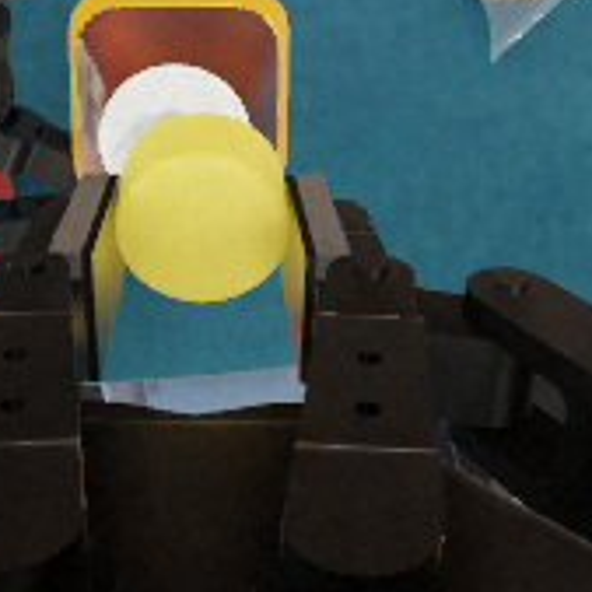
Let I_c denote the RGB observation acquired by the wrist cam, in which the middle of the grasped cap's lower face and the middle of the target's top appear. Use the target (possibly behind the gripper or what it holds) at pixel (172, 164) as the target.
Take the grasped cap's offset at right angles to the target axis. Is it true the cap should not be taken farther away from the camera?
Yes
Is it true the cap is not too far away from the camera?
No
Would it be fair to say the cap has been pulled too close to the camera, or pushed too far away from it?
pushed
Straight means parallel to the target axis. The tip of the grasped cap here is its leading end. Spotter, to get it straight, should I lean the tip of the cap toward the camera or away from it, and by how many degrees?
Away from the camera, 9°
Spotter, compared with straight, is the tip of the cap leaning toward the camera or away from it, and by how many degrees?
Toward the camera, 9°
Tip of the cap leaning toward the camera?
Yes
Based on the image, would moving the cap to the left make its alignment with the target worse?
No
